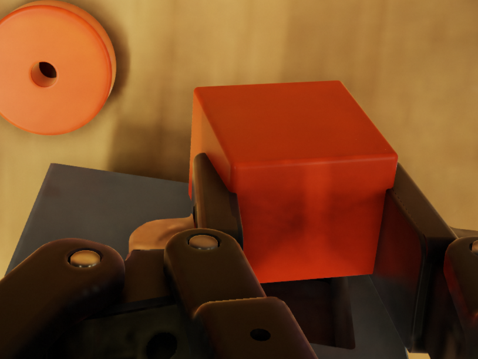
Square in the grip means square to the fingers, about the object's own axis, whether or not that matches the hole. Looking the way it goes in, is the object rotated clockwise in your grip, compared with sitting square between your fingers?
No

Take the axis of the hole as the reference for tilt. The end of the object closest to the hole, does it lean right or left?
It leans right.

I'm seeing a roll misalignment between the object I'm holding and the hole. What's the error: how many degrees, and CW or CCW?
15° CCW

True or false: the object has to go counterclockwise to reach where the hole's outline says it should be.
False.

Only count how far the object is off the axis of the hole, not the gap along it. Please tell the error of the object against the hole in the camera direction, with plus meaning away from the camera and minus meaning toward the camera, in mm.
+4 mm

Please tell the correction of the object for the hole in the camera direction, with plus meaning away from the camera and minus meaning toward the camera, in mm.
-4 mm

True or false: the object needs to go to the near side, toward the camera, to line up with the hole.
True
